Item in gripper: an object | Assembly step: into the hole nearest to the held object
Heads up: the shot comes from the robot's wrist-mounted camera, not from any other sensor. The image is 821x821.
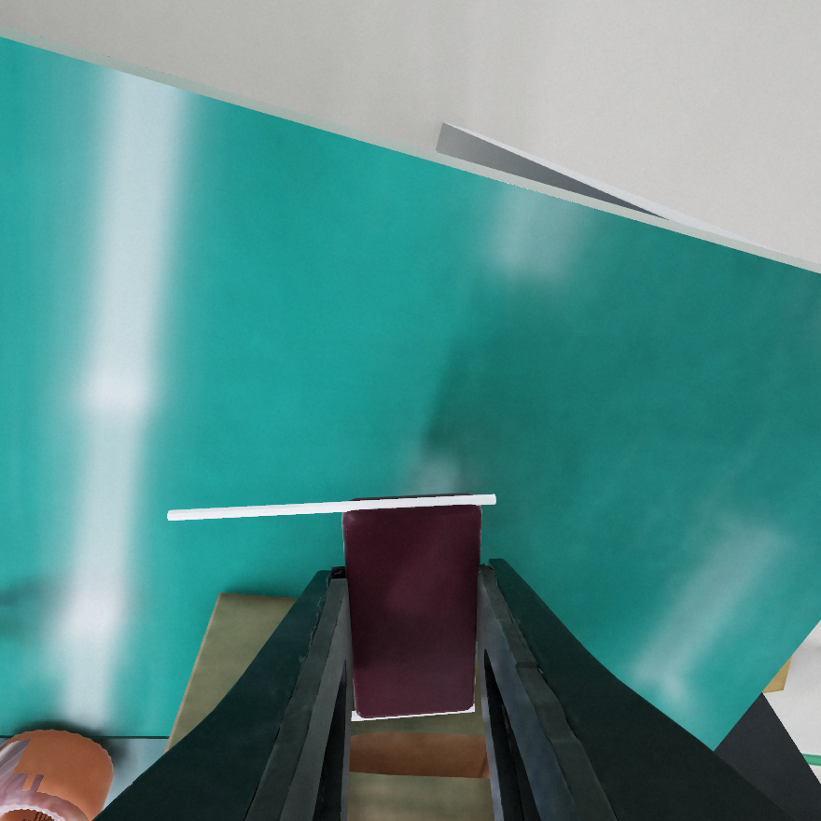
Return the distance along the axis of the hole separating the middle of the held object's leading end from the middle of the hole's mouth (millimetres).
11.7
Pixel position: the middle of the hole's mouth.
[378, 751]
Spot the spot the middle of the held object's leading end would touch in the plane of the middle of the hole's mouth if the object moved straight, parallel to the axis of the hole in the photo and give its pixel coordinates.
[345, 756]
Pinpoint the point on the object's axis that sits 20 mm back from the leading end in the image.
[345, 626]
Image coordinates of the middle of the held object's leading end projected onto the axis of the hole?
[386, 713]
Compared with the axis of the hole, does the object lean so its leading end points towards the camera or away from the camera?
towards
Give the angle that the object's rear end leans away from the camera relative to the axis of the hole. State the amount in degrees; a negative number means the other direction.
8.4
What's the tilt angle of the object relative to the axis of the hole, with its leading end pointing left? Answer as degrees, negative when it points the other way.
-9.8
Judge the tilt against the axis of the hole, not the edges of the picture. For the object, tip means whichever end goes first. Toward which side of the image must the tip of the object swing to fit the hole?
Left
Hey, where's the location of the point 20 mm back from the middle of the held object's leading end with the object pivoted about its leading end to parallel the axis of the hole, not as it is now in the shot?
[362, 642]
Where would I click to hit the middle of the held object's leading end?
[351, 718]
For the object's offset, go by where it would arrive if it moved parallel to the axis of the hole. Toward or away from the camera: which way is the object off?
Toward the camera
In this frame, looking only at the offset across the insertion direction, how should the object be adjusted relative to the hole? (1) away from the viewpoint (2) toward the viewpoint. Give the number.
1
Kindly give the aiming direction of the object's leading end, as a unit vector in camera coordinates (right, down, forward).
[0.02, 0.95, 0.31]
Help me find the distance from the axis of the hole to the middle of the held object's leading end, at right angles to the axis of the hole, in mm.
6.4
